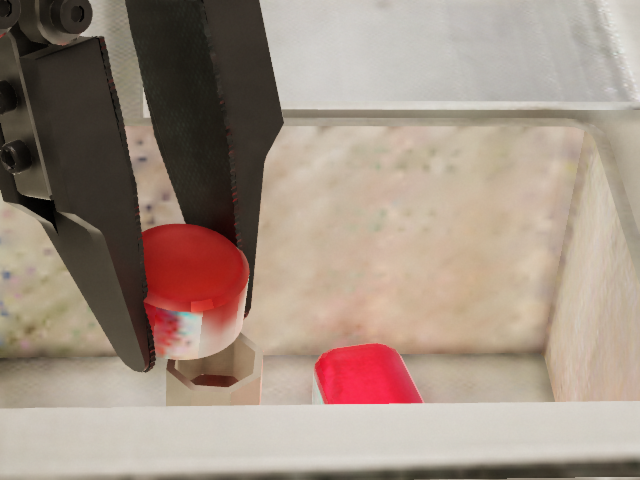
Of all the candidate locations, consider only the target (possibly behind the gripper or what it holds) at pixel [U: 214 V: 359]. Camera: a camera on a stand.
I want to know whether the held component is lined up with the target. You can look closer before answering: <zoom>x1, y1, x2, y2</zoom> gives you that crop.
<zoom>0, 140, 330, 470</zoom>
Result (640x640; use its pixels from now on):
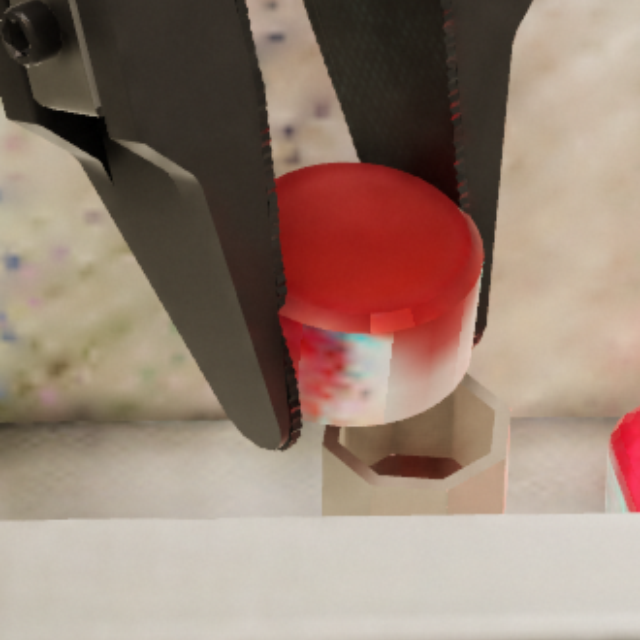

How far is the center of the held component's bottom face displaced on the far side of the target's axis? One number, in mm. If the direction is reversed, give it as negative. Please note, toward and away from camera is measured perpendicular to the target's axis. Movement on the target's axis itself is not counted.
1.6

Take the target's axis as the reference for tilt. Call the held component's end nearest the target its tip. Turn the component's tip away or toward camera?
toward

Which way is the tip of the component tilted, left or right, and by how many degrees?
Left, 3 degrees

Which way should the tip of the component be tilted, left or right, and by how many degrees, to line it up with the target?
Right, 3 degrees

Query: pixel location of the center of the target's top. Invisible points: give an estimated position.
(416, 425)

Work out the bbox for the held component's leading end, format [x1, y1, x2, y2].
[217, 261, 471, 431]

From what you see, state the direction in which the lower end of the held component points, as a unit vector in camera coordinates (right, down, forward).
[-0.11, 0.76, 0.63]

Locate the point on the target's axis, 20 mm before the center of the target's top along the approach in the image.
(420, 256)

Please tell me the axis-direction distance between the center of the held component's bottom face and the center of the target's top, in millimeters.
8.4 mm

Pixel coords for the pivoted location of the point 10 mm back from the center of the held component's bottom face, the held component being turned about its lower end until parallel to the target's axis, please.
(345, 257)

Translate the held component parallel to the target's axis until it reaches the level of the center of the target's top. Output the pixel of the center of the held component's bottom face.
(343, 413)

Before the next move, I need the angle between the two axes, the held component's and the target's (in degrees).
4 deg
